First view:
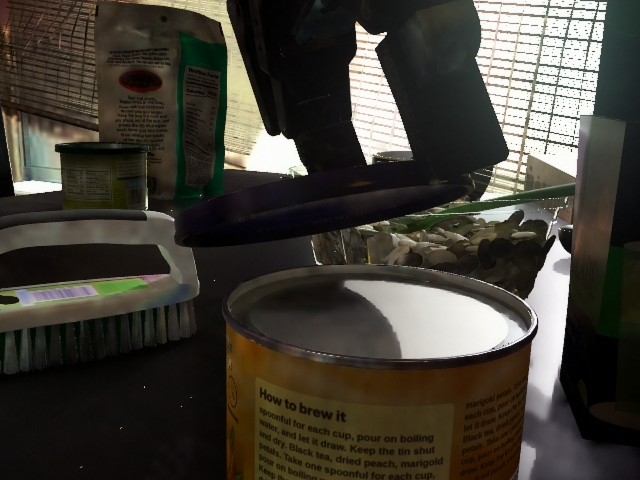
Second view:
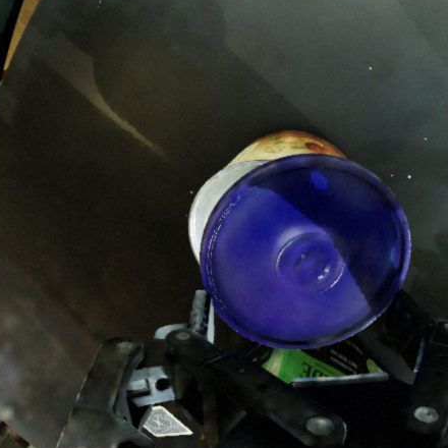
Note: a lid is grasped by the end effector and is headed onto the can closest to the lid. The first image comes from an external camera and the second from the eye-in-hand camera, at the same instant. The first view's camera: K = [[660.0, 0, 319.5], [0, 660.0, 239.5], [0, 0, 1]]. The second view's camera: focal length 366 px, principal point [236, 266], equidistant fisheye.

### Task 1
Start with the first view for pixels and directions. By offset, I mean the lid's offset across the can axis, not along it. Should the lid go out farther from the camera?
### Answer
No

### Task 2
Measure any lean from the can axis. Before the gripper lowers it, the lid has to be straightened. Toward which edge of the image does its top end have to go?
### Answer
Right

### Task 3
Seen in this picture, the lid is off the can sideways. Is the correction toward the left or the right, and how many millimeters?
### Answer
Toward the right, 16.0 mm

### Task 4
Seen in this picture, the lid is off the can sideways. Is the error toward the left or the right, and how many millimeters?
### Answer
Toward the left, 16.0 mm

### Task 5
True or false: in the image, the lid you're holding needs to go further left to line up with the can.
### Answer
False

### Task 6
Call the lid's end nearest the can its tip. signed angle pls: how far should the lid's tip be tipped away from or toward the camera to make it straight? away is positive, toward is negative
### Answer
+16°

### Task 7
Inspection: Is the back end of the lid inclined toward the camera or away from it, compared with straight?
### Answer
The back end is inclined 16° away from the camera.
